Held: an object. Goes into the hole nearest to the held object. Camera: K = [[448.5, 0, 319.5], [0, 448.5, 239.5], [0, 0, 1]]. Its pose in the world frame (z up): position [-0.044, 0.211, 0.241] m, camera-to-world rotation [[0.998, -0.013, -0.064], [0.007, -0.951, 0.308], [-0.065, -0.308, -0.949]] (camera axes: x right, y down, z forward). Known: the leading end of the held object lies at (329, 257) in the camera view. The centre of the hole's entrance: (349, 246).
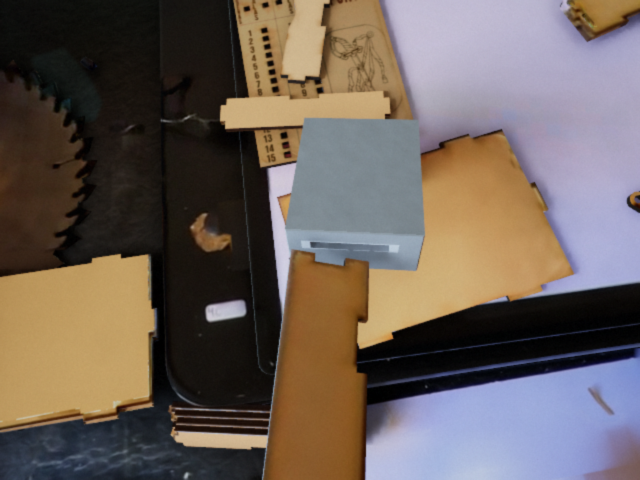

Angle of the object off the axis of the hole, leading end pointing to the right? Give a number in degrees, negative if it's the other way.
-1
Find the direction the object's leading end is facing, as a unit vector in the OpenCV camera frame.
[0.07, -0.85, 0.53]
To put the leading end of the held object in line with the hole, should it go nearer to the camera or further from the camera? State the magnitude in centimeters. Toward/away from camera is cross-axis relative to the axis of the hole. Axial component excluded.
0.1 cm further
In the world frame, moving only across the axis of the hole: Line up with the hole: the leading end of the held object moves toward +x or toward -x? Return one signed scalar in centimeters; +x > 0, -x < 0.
0.6
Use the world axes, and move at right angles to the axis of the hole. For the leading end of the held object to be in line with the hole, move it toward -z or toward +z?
-z
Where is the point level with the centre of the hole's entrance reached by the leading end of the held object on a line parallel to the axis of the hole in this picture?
(331, 243)
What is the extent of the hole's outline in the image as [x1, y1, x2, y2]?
[309, 241, 389, 251]
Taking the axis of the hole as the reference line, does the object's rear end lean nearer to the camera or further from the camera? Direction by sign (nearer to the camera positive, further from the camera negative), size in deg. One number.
-5
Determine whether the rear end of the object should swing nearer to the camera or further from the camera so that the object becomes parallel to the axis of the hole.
nearer
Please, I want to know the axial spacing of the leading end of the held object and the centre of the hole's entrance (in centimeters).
0.5
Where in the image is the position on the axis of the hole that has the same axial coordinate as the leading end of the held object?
(348, 260)
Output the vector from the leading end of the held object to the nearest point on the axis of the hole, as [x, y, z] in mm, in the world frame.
[6.0, -0.7, -0.9]
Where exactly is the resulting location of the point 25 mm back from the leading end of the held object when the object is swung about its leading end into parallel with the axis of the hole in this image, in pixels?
(322, 328)
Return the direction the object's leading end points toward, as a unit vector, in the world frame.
[0.05, 0.97, -0.24]
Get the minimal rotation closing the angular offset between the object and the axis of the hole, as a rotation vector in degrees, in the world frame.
[-5, 0, -1]
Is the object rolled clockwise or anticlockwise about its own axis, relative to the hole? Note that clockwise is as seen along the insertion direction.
clockwise
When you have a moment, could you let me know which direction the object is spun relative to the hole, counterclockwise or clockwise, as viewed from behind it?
Clockwise
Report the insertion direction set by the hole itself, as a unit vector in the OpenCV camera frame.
[0.09, -0.80, 0.59]
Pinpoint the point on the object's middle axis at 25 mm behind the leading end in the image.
(324, 331)
